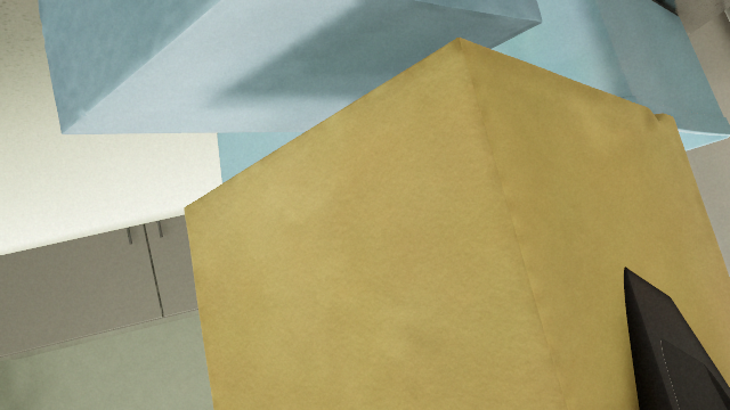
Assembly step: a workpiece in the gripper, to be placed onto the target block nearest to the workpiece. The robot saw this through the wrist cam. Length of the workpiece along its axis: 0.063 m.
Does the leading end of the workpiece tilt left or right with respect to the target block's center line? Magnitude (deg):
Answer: 2° right
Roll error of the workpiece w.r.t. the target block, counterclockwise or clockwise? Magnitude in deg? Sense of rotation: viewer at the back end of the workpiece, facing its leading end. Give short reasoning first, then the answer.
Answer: Across its leading end, its midline runs from (319, 218) to (587, 81)
Matched to the target block, that would run from (323, 218) to (583, 80)
So it's rolled about 2° clockwise
Final answer: 2° clockwise
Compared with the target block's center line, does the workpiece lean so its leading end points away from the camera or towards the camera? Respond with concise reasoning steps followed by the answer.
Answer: If it were straight, the workpiece would be seen about 81° from end-on
It's seen about 71° from end-on
Its back end leans 81 - 71 = 10° towards the camera, so its leading end points away from the camera
Final answer: Away
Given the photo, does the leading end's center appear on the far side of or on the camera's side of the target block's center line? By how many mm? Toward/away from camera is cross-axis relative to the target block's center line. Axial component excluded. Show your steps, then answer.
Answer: Leading end at (432, 160), target block at (306, 78)
Gap along the axis ≈ 20.1 mm
Pushed straight on, it lands at (403, 49)
Its miss has a component of 3.1 px towards the camera
Scale that way ≈ 1.83 px/mm
Offset = 3.1 / 1.83 = 1.7 mm
Final answer: 1.7 mm to the camera's side
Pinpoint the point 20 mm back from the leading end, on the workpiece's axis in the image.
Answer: (460, 275)
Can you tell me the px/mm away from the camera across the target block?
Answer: 1.8
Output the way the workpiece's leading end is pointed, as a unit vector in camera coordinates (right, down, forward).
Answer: [-0.19, -0.94, 0.29]
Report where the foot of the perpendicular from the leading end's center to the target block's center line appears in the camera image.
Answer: (333, 188)
